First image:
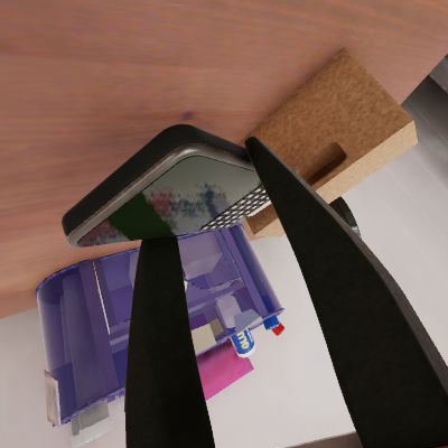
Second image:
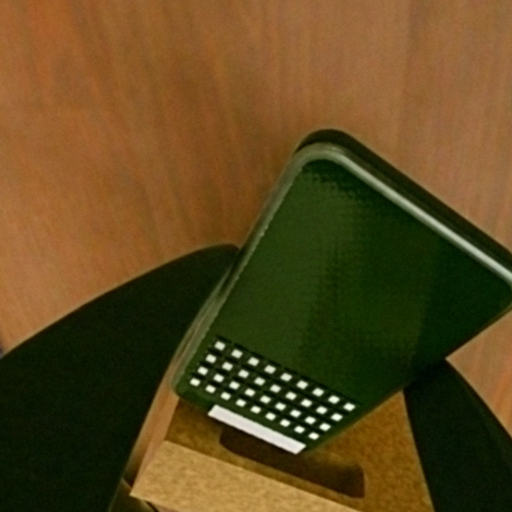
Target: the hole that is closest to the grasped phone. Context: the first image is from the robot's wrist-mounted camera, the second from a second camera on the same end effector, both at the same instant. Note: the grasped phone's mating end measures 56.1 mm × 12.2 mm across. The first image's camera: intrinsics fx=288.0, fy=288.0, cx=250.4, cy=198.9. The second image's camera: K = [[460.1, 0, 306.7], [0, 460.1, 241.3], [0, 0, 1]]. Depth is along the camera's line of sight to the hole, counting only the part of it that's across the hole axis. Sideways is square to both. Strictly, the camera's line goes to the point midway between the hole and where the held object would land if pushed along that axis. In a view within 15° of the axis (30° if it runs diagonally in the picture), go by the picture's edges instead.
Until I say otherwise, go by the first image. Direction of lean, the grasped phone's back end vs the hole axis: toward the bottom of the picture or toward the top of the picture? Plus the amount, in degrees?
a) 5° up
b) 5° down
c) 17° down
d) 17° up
b

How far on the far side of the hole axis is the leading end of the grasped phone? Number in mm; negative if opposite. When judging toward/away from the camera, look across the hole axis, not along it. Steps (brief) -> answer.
The first image: leading end at (262, 198), hole at (301, 179)
The second image: leading end at (243, 414), hole at (295, 457)
Let g be the gap along the axis, d the offset away from the first image's camera, and s the offset downward in the first image
s ≈ 19.3 mm
In the first image it looks 16.1 mm out along the axis: 0.43 g + 0.9 d - 0.11 s = 16.1
In the second image it looks -3.8 mm out along the axis: 0.64 g + 0.27 d - 0.72 s = -3.8
Solving: g = 9.1 mm, d = 15.9 mm
Answer: 15.9

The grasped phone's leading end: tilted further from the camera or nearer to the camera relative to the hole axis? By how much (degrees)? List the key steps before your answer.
If it were straight, the grasped phone would be seen about 31° from end-on
It's seen about 27° from end-on
Its back end leans 31 - 27 = 4° nearer to the camera, so its leading end points further from the camera
Answer: Further, 4°

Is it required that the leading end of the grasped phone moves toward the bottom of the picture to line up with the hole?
No

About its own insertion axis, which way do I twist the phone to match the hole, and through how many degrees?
Counterclockwise, through 3 degrees.

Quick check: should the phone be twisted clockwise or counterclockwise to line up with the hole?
counterclockwise
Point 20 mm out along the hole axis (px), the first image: (287, 172)
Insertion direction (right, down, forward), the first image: [0.54, 0.13, 0.83]
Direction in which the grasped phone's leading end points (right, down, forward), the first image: [0.49, 0.02, 0.87]
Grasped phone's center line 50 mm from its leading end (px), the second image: (308, 336)
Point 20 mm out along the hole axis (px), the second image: (323, 428)
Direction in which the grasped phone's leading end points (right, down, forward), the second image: [-0.45, 0.66, 0.60]
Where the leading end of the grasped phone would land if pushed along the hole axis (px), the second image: (233, 428)
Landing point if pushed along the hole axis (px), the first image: (269, 200)

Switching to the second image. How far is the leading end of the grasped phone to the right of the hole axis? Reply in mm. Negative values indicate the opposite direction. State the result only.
-23.2
